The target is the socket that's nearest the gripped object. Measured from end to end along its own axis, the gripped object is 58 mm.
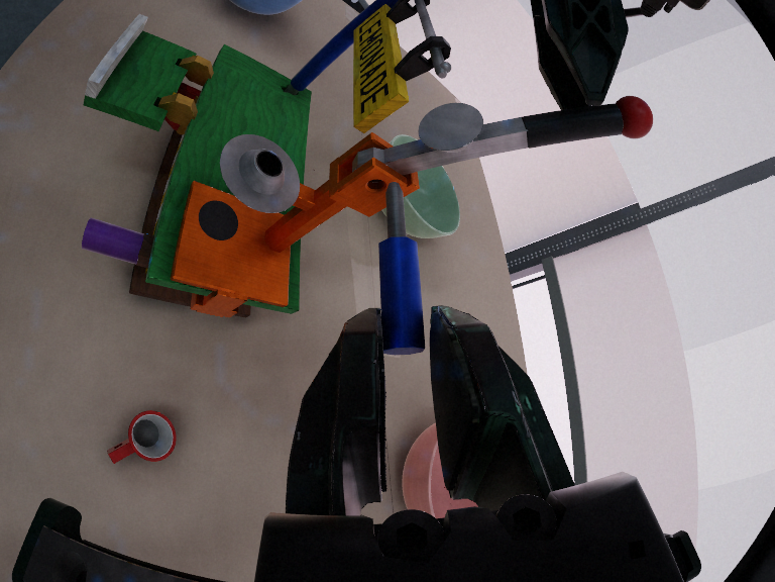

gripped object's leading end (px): [393, 184]
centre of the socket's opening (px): [376, 185]
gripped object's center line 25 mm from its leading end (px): [397, 247]
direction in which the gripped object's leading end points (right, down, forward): [-0.04, -0.94, 0.34]
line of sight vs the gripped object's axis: 53°
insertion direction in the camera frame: [-0.06, -0.94, 0.34]
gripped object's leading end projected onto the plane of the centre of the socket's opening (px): [392, 169]
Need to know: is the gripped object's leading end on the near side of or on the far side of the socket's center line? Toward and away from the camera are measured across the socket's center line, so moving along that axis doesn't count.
near side
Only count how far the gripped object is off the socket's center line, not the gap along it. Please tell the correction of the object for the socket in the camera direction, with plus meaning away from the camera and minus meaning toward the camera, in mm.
+9.1 mm
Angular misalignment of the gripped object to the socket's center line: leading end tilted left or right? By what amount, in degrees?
right, 1°
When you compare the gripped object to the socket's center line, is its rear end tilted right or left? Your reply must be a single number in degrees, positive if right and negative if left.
-1
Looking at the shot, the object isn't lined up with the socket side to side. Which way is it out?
Right
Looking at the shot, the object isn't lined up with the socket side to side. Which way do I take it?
Left
